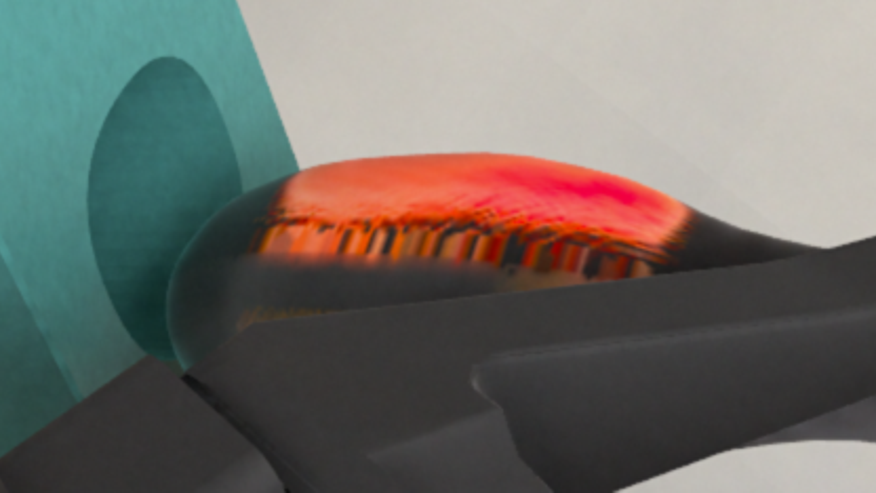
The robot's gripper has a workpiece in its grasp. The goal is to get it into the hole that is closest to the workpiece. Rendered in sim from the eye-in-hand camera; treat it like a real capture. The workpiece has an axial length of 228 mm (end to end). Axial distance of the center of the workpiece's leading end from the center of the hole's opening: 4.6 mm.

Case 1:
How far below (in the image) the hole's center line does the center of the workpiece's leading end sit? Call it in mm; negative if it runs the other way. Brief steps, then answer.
Leading end at (205, 303), hole at (172, 207)
Gap along the axis ≈ 4.6 mm
Pushed straight in, it lands at (169, 303)
Its miss has a component of 96.2 px toward the bottom of the picture
Scale that way ≈ 9.02 px/mm
Offset = 96.2 / 9.02 = 10.7 mm
So: 10.7
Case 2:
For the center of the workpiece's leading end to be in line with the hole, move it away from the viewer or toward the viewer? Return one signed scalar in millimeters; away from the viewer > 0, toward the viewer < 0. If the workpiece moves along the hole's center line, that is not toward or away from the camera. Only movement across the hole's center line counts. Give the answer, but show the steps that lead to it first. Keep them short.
Leading end at (205, 303), hole at (172, 207)
Gap along the axis ≈ 4.6 mm
Pushed straight in, it lands at (169, 303)
Its miss has a component of 2.3 px toward the viewer
Scale that way ≈ 4.61 px/mm
Offset = 2.3 / 4.61 = 0.5 mm
So: 0.5
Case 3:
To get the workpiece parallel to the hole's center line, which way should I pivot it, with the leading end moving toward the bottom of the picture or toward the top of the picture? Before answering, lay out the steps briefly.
Leading end at (205, 303)
10 mm back along its center line: (281, 309)
If it were straight, that would be at (287, 304)
The difference has a component of 4.6 px toward the bottom of the picture
At about 9.45 px/mm, that's 4.6 / 9.45 = 0.5 mm
Its tail end leans asin(0.5 / 10) = 3° that way, so its leading end points toward the top of the picture
So: down
